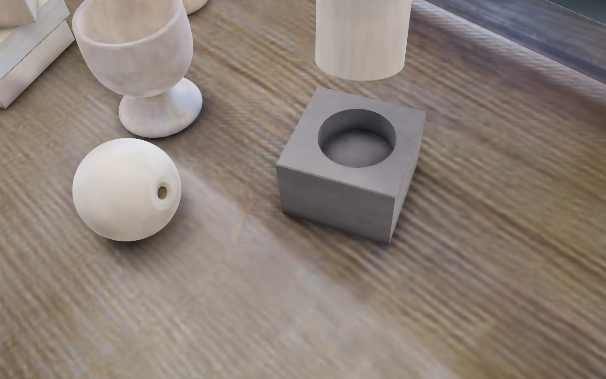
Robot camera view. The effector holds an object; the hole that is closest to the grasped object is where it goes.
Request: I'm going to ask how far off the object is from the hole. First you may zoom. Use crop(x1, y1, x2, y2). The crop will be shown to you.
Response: crop(200, 0, 470, 270)
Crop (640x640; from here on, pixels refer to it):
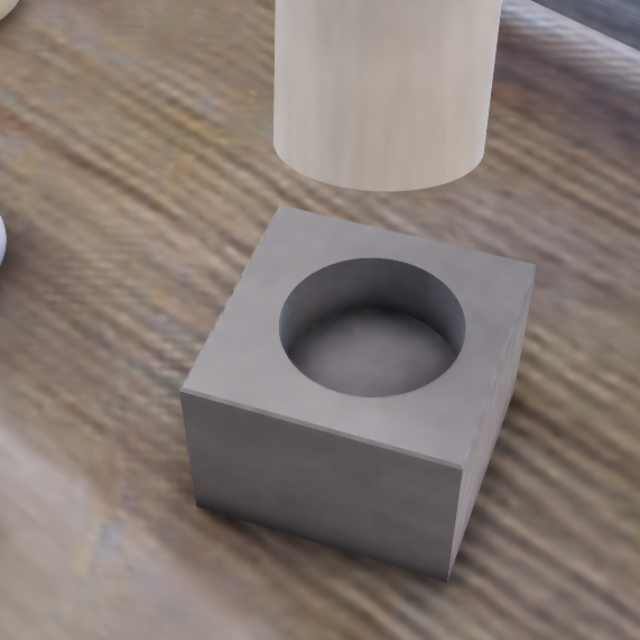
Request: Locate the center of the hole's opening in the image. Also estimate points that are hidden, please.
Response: (371, 324)
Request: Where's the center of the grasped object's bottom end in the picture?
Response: (378, 143)
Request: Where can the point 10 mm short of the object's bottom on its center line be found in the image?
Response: (382, 76)
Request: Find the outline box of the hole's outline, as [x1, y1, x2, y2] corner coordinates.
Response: [278, 257, 465, 397]
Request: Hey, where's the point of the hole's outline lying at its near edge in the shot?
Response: (369, 397)
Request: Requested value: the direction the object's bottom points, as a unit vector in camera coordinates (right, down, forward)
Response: [0.00, 0.79, 0.62]
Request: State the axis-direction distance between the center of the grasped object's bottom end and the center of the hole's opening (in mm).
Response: 38.3
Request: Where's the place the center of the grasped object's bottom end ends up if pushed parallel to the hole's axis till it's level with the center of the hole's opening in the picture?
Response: (371, 323)
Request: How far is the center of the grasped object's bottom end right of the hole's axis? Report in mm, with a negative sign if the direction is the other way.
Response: -0.1
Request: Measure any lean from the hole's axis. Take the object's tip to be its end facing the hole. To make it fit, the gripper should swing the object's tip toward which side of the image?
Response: Right
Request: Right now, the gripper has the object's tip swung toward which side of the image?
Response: Left
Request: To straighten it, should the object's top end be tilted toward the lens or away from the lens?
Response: Toward the lens, 15.7 degrees.
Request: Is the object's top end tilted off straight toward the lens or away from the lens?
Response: Away from the lens, 15.7 degrees.
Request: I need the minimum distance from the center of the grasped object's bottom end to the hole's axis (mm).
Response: 0.3
